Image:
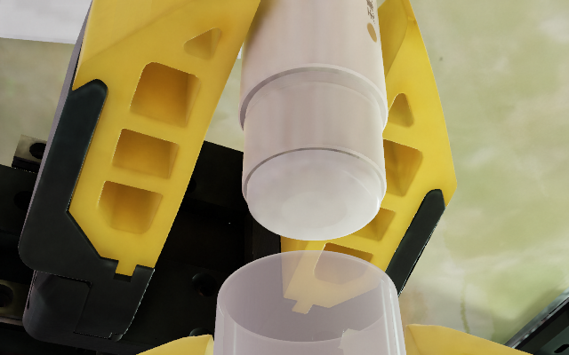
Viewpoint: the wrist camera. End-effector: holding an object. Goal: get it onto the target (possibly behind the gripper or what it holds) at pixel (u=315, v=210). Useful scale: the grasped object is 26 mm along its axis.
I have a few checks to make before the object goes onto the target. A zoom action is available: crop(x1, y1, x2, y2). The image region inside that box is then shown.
crop(140, 35, 460, 355)
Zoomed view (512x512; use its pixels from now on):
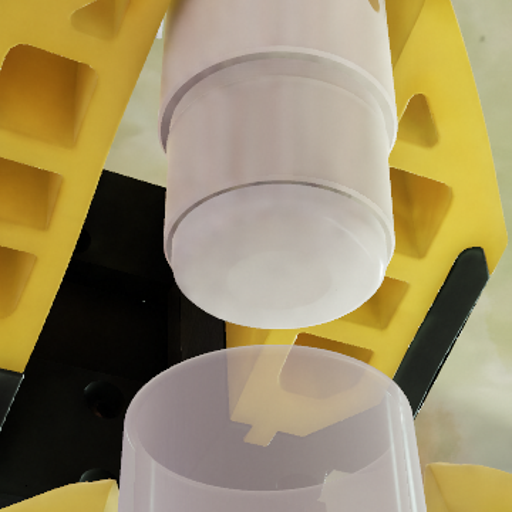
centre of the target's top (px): [281, 281]
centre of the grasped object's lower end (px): [268, 425]
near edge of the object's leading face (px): [264, 341]
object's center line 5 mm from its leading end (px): [269, 476]
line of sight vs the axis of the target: 56°
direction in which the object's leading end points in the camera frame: [-0.01, -0.75, 0.66]
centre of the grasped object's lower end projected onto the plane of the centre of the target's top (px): [264, 293]
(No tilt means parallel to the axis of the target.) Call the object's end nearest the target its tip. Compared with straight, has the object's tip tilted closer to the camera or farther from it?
Farther from the camera.
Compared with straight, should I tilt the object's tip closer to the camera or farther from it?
Closer to the camera.
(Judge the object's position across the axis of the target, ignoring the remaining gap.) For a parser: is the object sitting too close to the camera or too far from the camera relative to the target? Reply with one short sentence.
It is too far from the camera.
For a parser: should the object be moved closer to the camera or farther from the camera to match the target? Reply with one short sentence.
It should be moved closer to the camera.
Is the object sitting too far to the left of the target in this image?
Yes
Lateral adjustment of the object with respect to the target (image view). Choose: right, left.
Right
